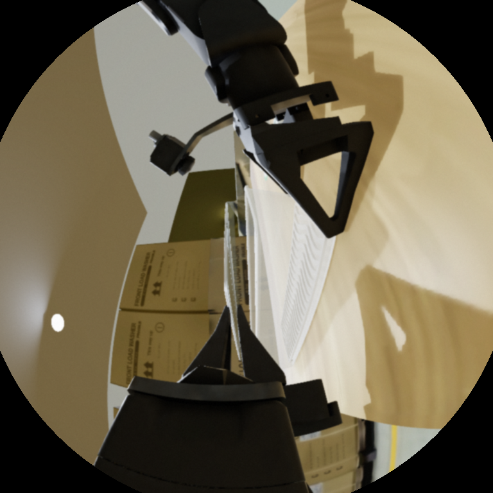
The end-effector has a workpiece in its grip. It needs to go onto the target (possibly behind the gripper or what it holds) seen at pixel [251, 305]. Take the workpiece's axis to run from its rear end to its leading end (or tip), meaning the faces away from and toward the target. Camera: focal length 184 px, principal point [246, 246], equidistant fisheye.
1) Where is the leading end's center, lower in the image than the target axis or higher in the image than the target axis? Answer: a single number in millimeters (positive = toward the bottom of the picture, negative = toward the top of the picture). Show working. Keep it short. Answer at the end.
Leading end at [239, 307], target at [251, 305]
Gap along the axis ≈ 16.4 mm
Pushed straight on, it lands at [250, 306]
Its miss has a component of 0.2 px toward the bottom of the picture
Scale that way ≈ 0.71 px/mm
Offset = 0.2 / 0.71 = 0.3 mm
Answer: 0.3
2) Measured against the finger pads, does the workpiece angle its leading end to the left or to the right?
right
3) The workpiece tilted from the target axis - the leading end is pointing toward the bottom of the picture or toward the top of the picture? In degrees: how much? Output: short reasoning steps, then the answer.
Leading end at [239, 307]
10 mm back along its center line: [232, 307]
If it were straight, that would be at [232, 307]
The difference has a component of 0.0 px toward the top of the picture
At about 0.67 px/mm, that's 0.0 / 0.67 = 0.0 mm
Its rear end leans asin(0.0 / 10) = 0° that way
Answer: 0 deg
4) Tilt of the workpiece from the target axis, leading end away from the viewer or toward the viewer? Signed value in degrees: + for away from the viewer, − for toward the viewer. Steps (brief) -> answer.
If it were straight, the workpiece would be seen about 91° from end-on
It's seen about 90° from end-on
Its rear end leans 91 - 90 = 1° toward the viewer, so its leading end points away from the viewer
Answer: 1
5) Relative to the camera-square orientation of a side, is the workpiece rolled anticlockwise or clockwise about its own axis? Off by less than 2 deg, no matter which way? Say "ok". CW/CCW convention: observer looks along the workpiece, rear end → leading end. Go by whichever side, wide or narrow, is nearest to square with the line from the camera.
anticlockwise
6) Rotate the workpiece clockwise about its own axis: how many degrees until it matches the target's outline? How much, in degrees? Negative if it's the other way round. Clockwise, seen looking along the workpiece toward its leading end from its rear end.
-14
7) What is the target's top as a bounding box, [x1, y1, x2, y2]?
[244, 183, 255, 379]
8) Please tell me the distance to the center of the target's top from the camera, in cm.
24.4 cm
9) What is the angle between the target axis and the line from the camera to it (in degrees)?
88 deg
